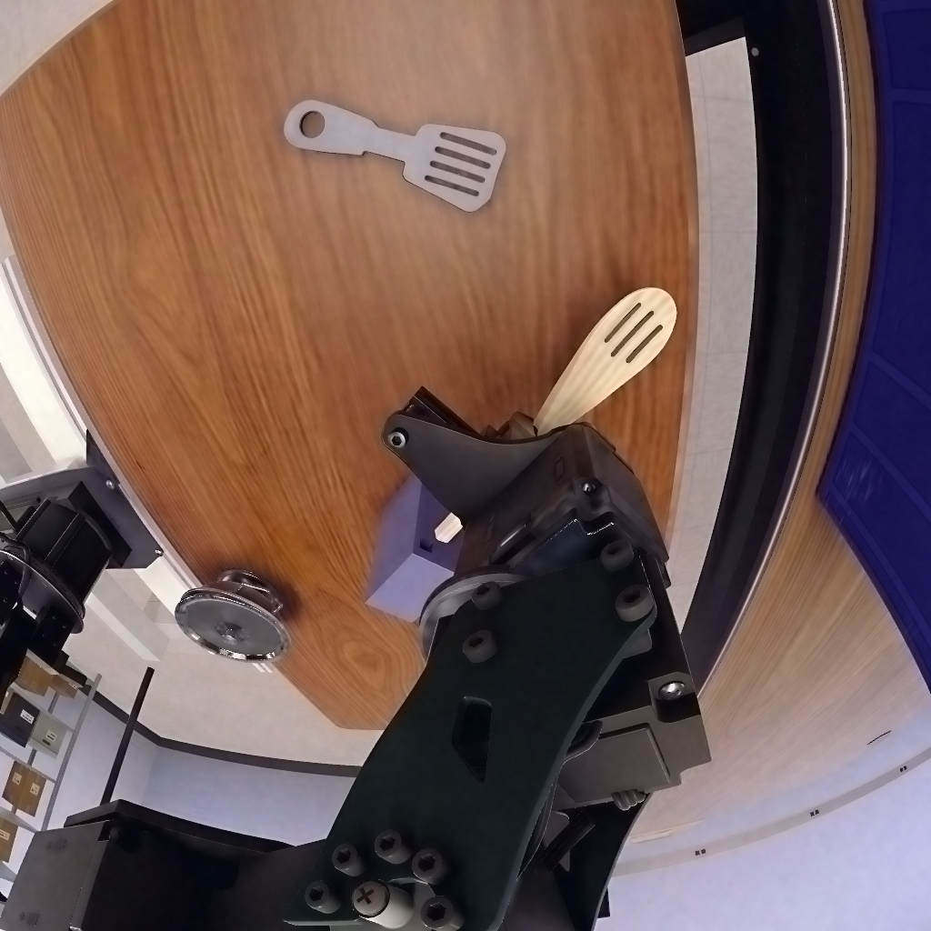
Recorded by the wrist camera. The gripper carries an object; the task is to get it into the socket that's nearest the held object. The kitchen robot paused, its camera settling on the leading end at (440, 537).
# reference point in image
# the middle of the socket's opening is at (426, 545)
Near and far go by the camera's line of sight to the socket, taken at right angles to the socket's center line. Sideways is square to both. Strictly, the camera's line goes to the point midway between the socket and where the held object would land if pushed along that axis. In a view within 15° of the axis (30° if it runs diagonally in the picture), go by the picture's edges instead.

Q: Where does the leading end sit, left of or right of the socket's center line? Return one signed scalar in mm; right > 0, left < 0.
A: 2.1

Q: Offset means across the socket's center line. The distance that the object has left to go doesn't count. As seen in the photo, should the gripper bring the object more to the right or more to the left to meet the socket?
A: It should bring it more to the left.

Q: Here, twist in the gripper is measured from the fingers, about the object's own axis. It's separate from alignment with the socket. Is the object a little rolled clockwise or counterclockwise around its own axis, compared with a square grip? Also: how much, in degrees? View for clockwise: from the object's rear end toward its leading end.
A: counterclockwise, 22°

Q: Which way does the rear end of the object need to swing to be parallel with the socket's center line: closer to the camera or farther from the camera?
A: closer

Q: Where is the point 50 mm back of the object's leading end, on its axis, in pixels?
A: (510, 464)

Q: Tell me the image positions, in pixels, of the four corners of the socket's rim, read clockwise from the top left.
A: (420, 536), (432, 542), (431, 553), (419, 547)

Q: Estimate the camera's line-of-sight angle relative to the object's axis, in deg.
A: 57°

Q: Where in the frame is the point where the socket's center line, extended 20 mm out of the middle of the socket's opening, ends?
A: (449, 520)

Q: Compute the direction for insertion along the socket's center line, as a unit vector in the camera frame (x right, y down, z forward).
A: [-0.58, 0.65, 0.50]

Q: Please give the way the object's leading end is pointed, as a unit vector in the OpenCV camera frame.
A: [-0.61, 0.68, 0.41]

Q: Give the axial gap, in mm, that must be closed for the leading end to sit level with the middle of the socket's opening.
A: 9.7 mm

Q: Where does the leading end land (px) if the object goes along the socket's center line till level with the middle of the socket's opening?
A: (429, 548)

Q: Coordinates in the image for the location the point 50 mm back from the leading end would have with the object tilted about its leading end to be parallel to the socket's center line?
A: (507, 468)

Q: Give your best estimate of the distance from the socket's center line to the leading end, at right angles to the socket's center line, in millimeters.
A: 2.2 mm
